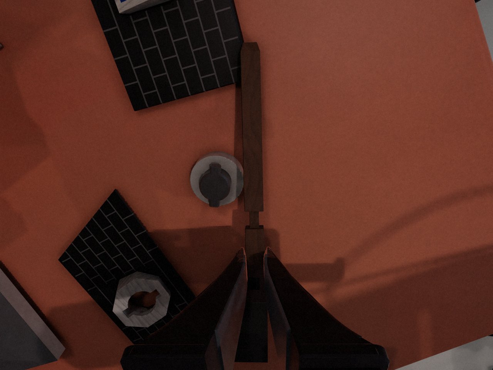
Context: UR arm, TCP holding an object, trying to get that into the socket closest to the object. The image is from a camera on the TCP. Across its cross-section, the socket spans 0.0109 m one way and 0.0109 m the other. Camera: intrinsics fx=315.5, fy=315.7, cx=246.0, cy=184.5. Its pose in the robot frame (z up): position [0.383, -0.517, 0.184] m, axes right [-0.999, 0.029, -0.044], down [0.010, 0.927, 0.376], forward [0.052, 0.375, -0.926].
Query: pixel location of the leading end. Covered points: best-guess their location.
(255, 262)

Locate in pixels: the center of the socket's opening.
(250, 283)

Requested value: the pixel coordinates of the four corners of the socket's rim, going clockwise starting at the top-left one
(241, 277), (259, 277), (259, 289), (240, 289)

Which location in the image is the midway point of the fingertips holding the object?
(255, 249)

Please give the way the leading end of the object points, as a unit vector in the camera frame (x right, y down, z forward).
[0.03, 1.00, 0.07]

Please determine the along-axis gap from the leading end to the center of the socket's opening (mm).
21.6

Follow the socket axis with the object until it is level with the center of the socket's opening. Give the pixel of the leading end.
(256, 294)

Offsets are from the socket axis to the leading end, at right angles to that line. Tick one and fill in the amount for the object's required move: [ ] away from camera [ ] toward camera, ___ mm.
Away from camera, 9.3 mm

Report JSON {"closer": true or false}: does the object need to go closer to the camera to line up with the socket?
{"closer": false}

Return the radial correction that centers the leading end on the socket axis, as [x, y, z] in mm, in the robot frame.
[3.5, 0.0, -9.2]

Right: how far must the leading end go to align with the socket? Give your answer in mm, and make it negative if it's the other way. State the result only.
-3.1

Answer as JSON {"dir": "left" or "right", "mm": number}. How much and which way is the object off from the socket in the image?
{"dir": "right", "mm": 3.1}

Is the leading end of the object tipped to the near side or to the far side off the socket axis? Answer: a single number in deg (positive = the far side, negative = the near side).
-18

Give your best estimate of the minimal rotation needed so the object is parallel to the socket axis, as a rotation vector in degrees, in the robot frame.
[-18, 0, -1]

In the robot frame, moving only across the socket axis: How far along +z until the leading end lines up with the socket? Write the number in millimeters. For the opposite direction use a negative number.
-9.2

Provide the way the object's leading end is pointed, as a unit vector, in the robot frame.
[-0.01, 0.95, 0.30]

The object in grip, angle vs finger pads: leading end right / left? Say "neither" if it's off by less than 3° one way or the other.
neither

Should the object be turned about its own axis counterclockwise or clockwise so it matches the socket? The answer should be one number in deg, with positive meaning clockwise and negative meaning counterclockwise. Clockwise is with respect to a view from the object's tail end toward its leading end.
1

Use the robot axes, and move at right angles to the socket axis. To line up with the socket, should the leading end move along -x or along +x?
+x
